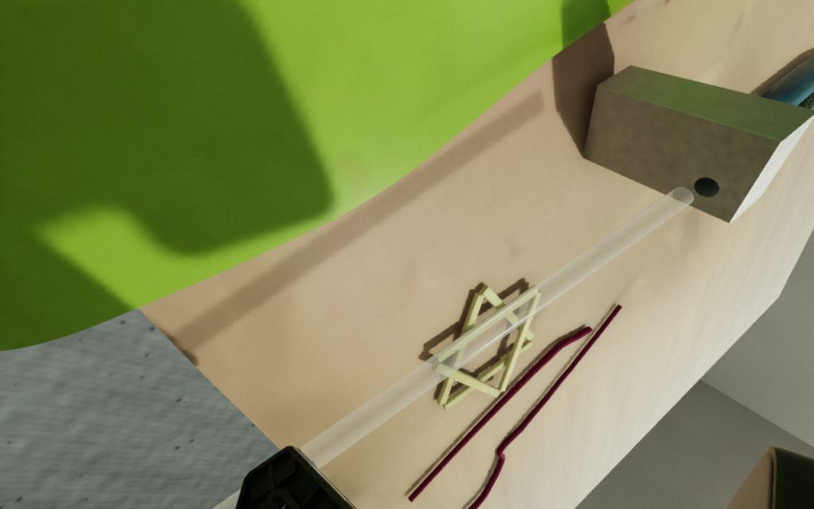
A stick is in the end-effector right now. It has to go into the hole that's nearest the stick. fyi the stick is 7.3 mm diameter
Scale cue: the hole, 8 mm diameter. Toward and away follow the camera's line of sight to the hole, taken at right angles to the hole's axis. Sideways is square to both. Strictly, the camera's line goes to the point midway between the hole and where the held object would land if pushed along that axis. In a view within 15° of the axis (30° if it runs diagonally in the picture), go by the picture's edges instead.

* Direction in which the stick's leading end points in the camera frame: [0.83, -0.51, 0.21]
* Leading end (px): [682, 196]

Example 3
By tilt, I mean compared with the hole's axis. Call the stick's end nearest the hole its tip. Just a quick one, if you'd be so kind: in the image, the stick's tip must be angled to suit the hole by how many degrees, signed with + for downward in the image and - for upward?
-3°

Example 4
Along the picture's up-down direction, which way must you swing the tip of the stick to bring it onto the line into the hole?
Upward
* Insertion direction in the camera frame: [0.81, -0.53, 0.27]
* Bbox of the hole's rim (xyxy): [694, 177, 719, 197]
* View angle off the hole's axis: 39°

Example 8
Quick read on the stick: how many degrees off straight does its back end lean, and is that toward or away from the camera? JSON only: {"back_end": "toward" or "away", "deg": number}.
{"back_end": "away", "deg": 3}
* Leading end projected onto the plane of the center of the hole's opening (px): [700, 181]
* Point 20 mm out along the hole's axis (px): [672, 214]
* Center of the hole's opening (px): [706, 187]
